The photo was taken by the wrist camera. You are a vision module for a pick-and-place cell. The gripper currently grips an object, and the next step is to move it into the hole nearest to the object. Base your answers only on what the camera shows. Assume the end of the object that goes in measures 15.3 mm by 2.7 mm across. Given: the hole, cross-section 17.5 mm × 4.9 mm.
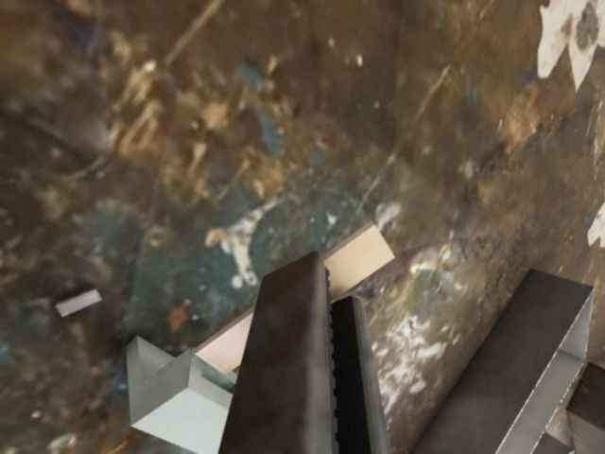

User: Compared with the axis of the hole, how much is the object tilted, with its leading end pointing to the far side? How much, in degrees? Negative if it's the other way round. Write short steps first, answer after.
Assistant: Leading end at (210, 361)
50 mm back along its center line: (325, 281)
If it were straight, that would be at (324, 282)
The difference has a component of 0.7 px to the far side
At about 0.61 px/mm, that's 0.7 / 0.61 = 1.1 mm
Its rear end leans asin(1.1 / 50) = 1° that way, so its leading end points to the near side
Answer: -1
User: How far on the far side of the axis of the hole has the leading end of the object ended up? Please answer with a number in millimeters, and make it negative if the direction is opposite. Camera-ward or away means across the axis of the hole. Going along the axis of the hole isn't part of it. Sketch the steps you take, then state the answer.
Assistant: Leading end at (210, 361), hole at (219, 380)
Gap along the axis ≈ 3.6 mm
Pushed straight in, it lands at (202, 367)
Its miss has a component of 8.2 px to the near side
Scale that way ≈ 1.77 px/mm
Offset = 8.2 / 1.77 = 4.6 mm
Answer: -4.6
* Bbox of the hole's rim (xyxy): [201, 364, 235, 396]
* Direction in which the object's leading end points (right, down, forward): [-0.80, 0.59, 0.14]
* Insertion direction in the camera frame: [-0.80, 0.59, 0.16]
